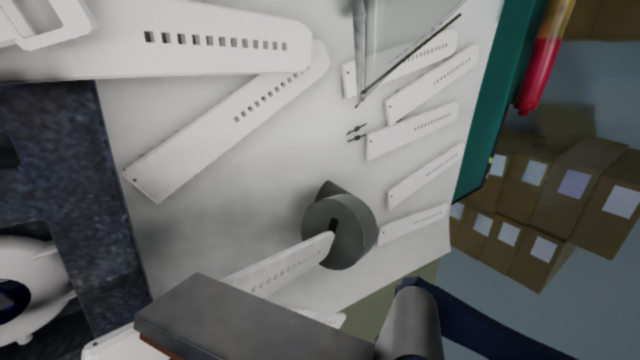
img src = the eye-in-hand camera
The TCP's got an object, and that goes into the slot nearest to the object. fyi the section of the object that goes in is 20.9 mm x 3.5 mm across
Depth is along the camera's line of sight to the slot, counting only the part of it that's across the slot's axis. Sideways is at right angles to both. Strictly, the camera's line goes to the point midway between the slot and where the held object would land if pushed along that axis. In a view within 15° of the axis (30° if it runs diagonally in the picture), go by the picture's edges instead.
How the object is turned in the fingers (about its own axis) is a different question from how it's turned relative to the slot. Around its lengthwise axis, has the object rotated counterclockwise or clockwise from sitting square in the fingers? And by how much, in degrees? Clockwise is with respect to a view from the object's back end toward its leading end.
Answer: 2.8° clockwise
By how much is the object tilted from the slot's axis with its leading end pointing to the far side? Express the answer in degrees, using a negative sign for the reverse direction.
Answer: -0.7
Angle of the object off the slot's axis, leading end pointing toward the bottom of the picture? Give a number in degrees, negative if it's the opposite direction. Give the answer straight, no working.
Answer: 0.6
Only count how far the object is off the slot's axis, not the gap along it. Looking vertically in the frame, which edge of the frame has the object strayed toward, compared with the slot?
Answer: The bottom edge
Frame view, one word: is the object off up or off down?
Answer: down
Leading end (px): [331, 242]
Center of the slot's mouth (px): [330, 234]
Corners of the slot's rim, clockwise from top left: [331, 216], [339, 220], [328, 252], [321, 248]
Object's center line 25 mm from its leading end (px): [307, 255]
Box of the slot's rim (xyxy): [321, 216, 339, 252]
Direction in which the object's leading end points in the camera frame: [0.52, -0.09, 0.85]
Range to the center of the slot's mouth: 17.2 cm
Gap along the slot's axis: 0.9 mm
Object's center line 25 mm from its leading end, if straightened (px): [308, 255]
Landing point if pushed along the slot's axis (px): [331, 241]
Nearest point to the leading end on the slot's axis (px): [329, 235]
